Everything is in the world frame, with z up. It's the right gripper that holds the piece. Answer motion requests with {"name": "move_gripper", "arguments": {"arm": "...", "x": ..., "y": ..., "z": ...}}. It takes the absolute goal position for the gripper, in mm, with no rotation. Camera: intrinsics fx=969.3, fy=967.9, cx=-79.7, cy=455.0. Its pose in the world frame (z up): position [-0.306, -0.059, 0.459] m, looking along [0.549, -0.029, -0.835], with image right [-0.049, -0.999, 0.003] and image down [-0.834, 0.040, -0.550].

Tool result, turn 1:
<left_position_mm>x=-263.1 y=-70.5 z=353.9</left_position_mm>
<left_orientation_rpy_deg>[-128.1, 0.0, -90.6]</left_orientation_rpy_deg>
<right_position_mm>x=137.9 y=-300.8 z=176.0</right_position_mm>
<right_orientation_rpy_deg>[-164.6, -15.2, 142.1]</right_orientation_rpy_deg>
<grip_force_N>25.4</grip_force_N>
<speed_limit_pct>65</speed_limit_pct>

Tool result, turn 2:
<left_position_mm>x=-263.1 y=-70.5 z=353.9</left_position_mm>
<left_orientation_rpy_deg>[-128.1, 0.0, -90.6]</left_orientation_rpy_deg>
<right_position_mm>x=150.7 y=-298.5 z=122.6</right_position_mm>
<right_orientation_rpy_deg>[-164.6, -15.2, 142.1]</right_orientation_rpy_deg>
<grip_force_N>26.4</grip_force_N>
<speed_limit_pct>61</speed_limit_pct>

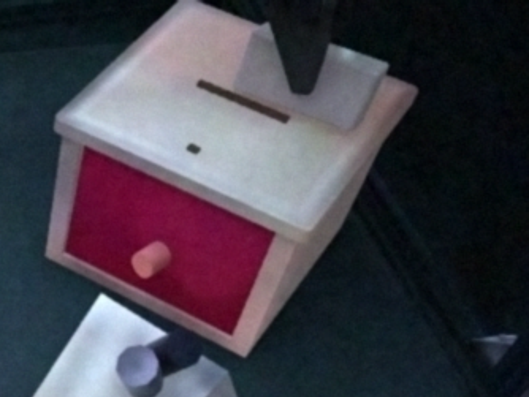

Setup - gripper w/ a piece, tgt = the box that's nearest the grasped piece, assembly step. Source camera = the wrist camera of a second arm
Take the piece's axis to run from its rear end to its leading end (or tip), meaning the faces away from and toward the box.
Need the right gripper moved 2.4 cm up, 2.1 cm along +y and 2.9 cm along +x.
{"name": "move_gripper", "arguments": {"arm": "right", "x": 179.7, "y": -277.5, "z": 146.6}}
